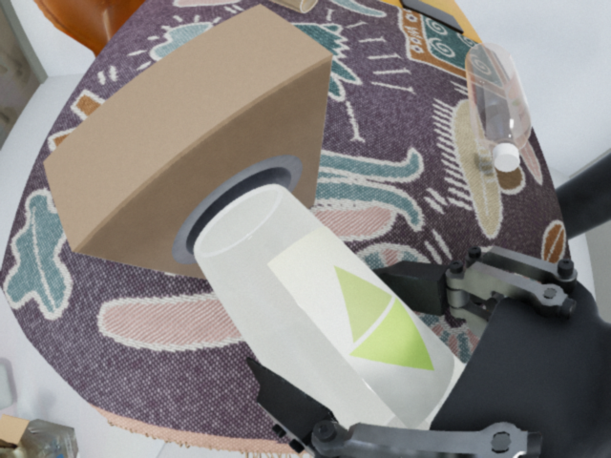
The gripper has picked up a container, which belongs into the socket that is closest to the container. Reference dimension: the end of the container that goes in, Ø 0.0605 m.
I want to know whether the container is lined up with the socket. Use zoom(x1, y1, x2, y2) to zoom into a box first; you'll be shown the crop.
zoom(60, 78, 440, 458)
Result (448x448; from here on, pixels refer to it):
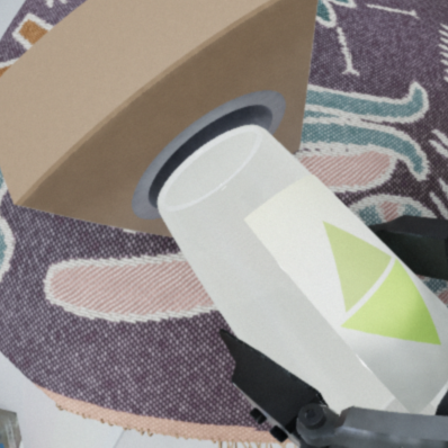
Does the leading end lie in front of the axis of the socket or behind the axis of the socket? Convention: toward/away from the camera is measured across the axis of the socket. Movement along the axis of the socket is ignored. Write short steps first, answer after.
Leading end at (207, 169), socket at (213, 160)
Gap along the axis ≈ -0.4 mm
Pushed straight in, it lands at (208, 170)
Its miss has a component of 4.4 px away from the viewer
Scale that way ≈ 0.81 px/mm
Offset = 4.4 / 0.81 = 5.4 mm
Answer: Behind
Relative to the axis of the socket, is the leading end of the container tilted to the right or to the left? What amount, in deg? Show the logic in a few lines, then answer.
Leading end at (207, 169)
50 mm back along its center line: (285, 263)
If it were straight, that would be at (284, 264)
The difference has a component of 2.4 px to the right
At about 2.53 px/mm, that's 2.4 / 2.53 = 0.9 mm
Its rear end leans asin(0.9 / 50) = 1° that way, so its leading end points to the left
Answer: 1 deg left
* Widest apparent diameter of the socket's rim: 153 px
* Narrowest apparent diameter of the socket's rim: 53 px
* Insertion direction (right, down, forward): [-0.64, -0.75, 0.16]
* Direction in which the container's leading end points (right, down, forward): [-0.65, -0.74, 0.16]
